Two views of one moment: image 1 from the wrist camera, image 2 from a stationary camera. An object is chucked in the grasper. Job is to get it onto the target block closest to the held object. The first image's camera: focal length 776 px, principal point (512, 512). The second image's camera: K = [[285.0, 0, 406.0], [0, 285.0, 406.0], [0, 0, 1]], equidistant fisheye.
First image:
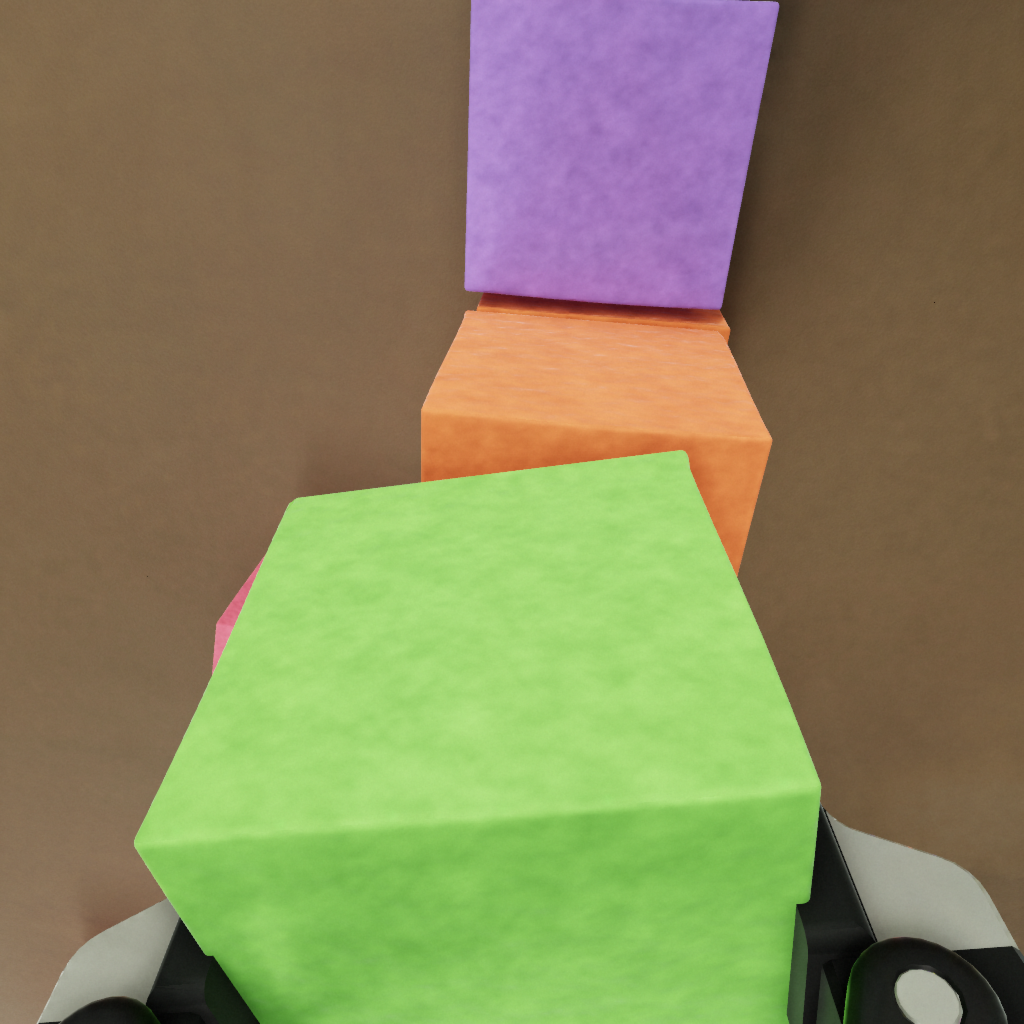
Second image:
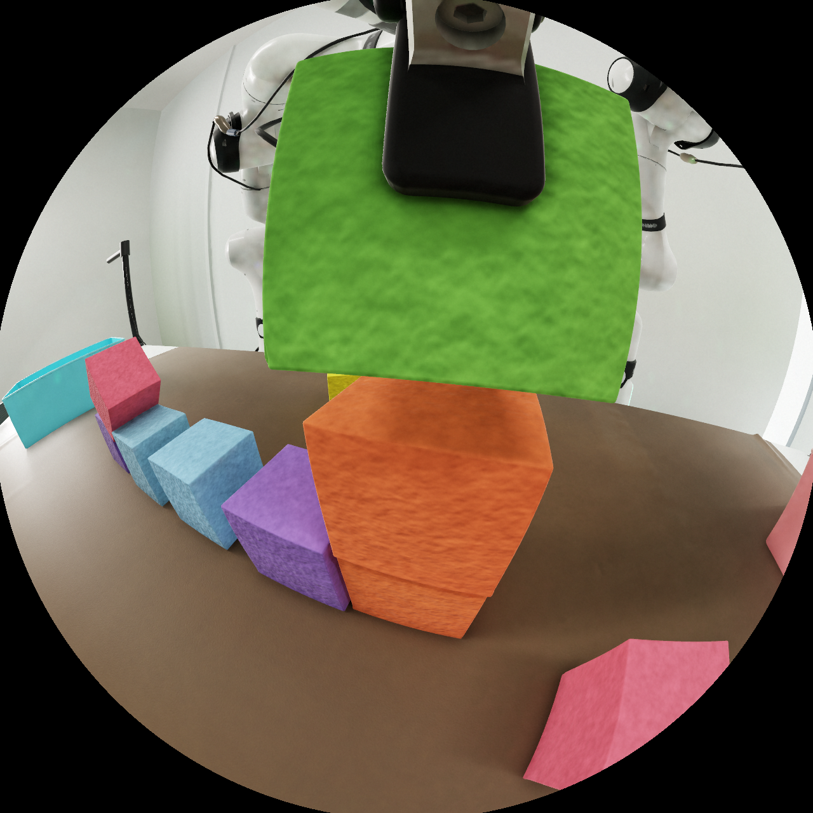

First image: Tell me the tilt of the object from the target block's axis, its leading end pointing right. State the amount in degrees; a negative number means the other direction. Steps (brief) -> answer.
Leading end at (513, 624)
50 mm back along its center line: (512, 893)
If it were straight, that would be at (484, 884)
The difference has a component of 28.2 px right
At about 8.3 px/mm, that's 28.2 / 8.3 = 3.4 mm
Its tail end leans asin(3.4 / 50) = 4° that way, so its leading end points left
Answer: -4
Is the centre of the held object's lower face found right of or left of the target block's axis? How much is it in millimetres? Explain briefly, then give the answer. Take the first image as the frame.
Leading end at (513, 624), target block at (577, 570)
Gap along the axis ≈ 17.3 mm
Pushed straight on, it lands at (520, 568)
Its miss has a component of 57.0 px left
Scale that way ≈ 5.15 px/mm
Offset = 57.0 / 5.15 = 11.1 mm
Answer: left, 11.1 mm
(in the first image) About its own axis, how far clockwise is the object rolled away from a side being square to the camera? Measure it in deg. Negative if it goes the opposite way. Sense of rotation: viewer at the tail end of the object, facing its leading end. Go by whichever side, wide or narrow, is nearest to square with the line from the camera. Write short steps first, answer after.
Across its leading end, its midline runs from (343, 642) to (690, 605)
Square to the camera, that would run from (338, 623) to (689, 625)
So it's rolled about 8° counterclockwise
Answer: -8
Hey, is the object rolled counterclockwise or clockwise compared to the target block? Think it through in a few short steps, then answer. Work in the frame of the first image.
Across its leading end, its midline runs from (343, 642) to (690, 605)
Matched to the target block, that would run from (337, 615) to (687, 632)
So it's rolled about 12° counterclockwise
Answer: counterclockwise
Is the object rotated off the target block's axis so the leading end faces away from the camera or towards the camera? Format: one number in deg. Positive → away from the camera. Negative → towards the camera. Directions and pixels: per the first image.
-2
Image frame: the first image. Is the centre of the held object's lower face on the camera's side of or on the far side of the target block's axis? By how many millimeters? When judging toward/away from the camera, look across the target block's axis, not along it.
far side, 0.3 mm
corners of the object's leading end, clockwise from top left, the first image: (293, 496), (686, 447), (694, 728), (383, 758)
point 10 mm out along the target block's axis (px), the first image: (577, 601)
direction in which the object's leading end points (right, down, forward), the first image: [0.00, -0.53, 0.85]
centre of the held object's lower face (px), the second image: (443, 346)
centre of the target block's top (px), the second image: (443, 391)
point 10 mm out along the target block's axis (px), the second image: (446, 361)
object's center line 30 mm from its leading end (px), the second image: (453, 229)
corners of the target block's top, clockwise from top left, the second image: (300, 422), (385, 355), (531, 373), (558, 468)
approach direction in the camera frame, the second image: [-0.02, 0.89, 0.45]
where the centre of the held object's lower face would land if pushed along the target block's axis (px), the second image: (439, 407)
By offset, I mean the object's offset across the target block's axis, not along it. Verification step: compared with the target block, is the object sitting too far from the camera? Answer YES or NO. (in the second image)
NO
